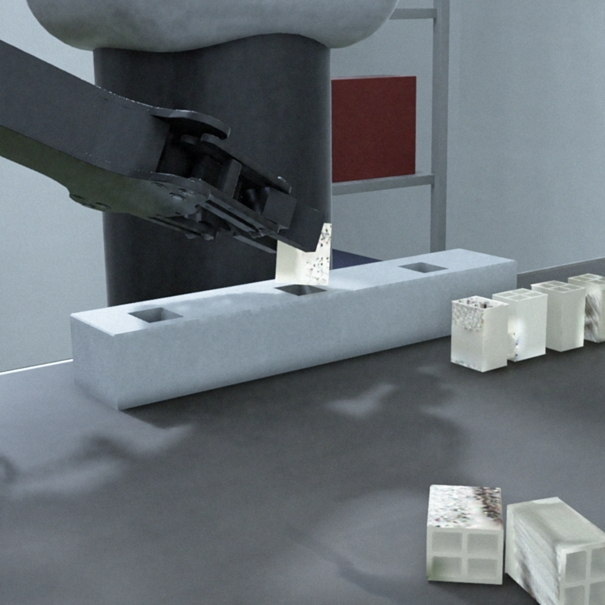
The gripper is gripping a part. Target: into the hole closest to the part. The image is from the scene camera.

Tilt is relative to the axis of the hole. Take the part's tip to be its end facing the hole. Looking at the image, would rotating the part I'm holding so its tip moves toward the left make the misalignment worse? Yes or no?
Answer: Yes
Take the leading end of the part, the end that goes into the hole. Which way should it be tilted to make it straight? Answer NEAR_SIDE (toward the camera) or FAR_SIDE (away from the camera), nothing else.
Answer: FAR_SIDE
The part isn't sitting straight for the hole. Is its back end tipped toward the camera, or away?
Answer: Away
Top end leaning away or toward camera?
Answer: away
